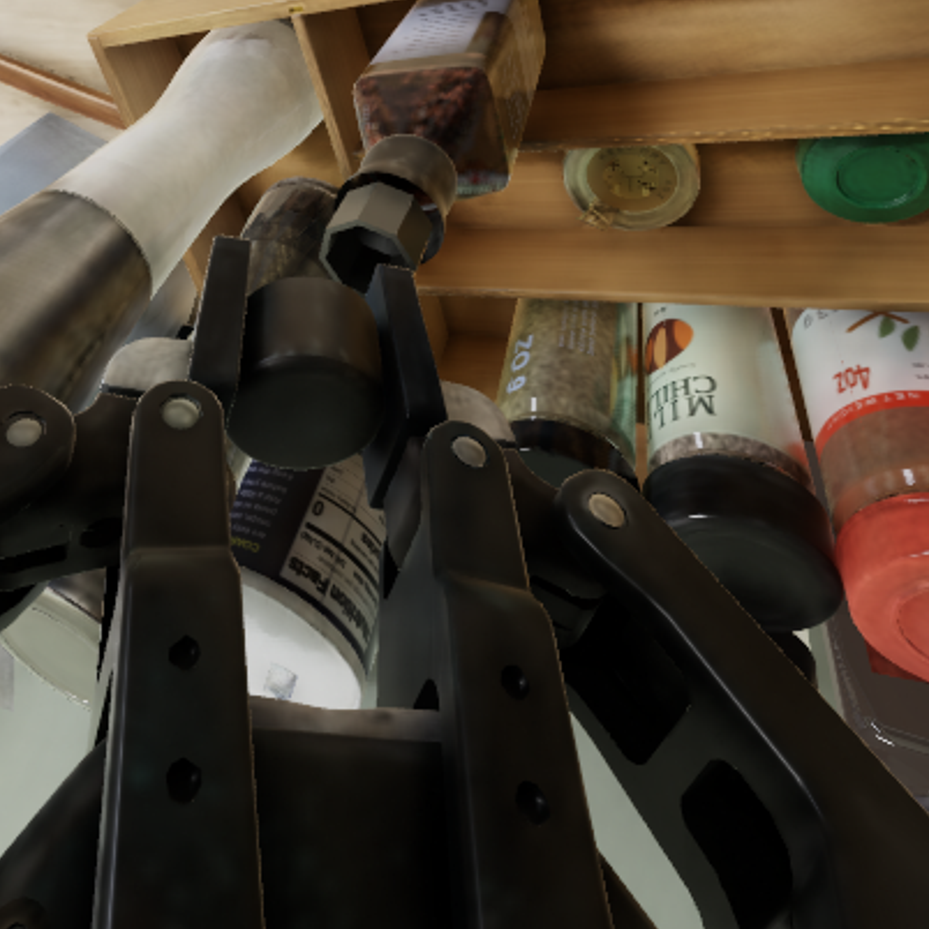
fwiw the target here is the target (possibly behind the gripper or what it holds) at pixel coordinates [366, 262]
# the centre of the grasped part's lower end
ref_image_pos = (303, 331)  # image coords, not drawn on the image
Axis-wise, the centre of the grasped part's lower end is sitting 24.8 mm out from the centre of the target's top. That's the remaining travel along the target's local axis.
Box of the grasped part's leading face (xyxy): [231, 276, 376, 381]
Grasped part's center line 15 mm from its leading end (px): (303, 401)
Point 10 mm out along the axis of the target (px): (350, 294)
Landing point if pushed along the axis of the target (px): (349, 246)
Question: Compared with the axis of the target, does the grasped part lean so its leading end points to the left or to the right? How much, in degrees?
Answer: Left, 22°
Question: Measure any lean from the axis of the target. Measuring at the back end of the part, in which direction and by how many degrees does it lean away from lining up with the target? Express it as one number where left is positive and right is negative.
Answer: -22°
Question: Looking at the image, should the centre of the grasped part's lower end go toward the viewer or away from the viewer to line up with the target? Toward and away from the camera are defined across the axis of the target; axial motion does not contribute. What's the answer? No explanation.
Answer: Away
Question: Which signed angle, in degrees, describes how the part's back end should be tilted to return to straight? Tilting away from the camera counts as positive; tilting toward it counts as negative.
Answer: +8°
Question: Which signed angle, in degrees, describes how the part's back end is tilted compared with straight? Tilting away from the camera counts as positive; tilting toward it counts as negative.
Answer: -8°
